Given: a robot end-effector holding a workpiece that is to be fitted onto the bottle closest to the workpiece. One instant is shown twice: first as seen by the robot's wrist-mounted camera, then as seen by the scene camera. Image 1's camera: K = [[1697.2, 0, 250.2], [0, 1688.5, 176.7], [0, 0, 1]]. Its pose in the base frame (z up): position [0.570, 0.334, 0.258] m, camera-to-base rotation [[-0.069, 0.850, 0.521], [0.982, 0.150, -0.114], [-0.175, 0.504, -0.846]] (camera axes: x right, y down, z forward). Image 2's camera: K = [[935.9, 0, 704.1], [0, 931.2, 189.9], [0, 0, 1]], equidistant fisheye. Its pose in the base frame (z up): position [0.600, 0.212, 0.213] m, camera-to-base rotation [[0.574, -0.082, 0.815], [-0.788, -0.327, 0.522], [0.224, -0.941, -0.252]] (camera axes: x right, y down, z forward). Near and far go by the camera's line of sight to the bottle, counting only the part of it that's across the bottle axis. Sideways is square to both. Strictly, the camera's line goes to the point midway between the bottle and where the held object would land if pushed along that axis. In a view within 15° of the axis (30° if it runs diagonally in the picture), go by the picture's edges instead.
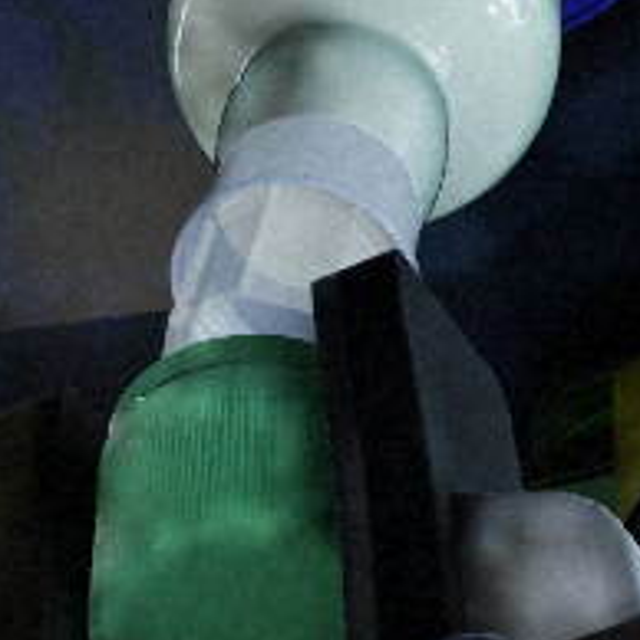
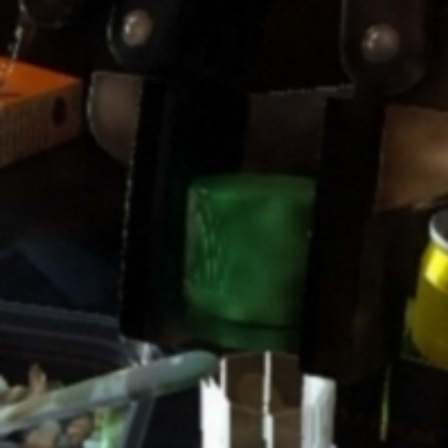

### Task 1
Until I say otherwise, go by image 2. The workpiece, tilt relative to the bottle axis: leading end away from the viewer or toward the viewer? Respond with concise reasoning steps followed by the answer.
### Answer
If it were straight, the workpiece would be seen about 63° from end-on
It's seen about 73° from end-on
Its rear end leans 73 - 63 = 10° away from the viewer, so its leading end points toward the viewer
=> Toward
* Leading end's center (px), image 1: [256, 444]
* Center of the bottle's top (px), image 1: [267, 379]
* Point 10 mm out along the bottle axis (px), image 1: [247, 450]
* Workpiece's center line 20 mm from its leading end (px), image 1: [255, 631]
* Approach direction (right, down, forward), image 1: [0.17, -0.50, 0.85]
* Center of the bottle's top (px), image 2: [268, 381]
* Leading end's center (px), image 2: [268, 326]
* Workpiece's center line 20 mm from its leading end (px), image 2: [273, 191]
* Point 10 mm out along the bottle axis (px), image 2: [271, 322]
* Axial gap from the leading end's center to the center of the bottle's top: 9.1 mm
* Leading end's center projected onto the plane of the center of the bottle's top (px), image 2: [266, 379]
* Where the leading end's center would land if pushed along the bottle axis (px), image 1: [274, 379]
